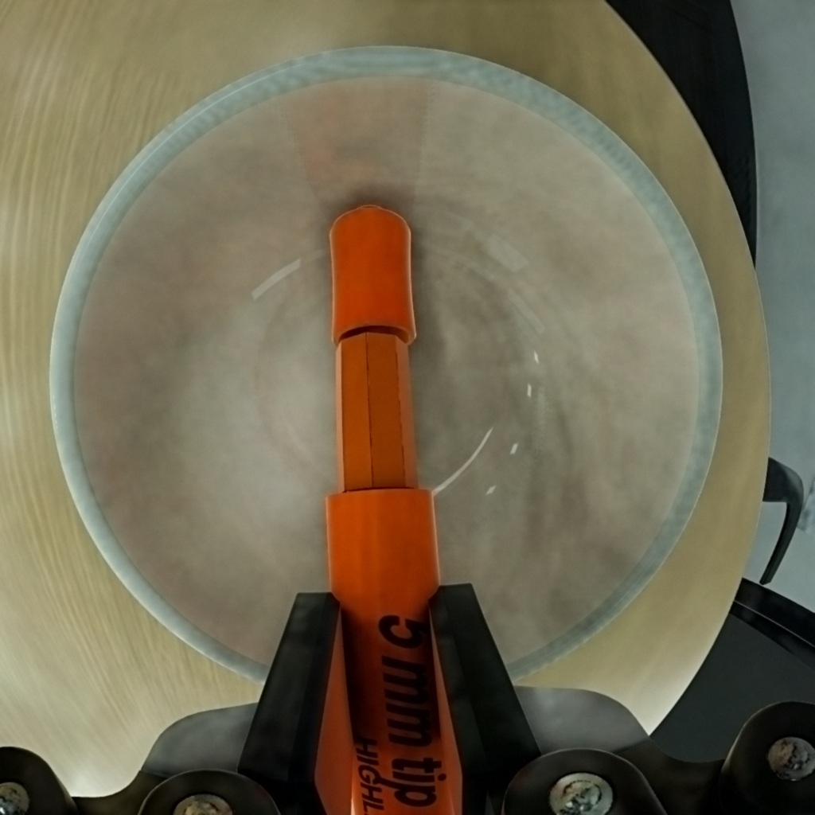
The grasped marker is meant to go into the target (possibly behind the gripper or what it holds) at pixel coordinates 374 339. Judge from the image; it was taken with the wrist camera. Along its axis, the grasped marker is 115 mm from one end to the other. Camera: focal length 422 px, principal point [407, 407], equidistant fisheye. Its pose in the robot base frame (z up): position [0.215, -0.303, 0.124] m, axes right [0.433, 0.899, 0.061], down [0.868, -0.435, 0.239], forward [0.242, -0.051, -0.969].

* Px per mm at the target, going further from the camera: 1.8
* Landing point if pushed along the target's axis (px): [370, 323]

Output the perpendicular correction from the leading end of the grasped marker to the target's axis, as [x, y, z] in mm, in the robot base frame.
[3.7, -1.2, -7.7]

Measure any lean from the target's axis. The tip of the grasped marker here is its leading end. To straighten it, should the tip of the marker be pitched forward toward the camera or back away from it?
The tip should be pitched forward toward the camera.
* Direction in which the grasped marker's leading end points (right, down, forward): [-0.07, -0.95, 0.31]

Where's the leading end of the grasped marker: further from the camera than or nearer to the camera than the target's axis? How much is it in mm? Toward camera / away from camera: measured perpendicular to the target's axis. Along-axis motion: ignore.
Nearer, 8.6 mm
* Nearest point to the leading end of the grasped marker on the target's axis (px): [375, 363]
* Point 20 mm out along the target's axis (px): [378, 434]
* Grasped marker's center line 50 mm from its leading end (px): [388, 632]
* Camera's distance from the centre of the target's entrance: 8.9 cm

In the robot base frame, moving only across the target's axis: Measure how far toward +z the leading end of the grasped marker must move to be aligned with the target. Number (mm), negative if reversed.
-7.7
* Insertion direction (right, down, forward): [-0.06, -0.97, 0.22]
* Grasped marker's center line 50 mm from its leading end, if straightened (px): [387, 624]

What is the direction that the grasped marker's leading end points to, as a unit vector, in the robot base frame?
[-0.78, 0.33, -0.54]

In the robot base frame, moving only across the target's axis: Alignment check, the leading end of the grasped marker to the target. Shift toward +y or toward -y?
-y
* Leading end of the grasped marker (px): [371, 349]
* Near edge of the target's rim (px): [373, 325]
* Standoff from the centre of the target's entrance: 5.3 mm
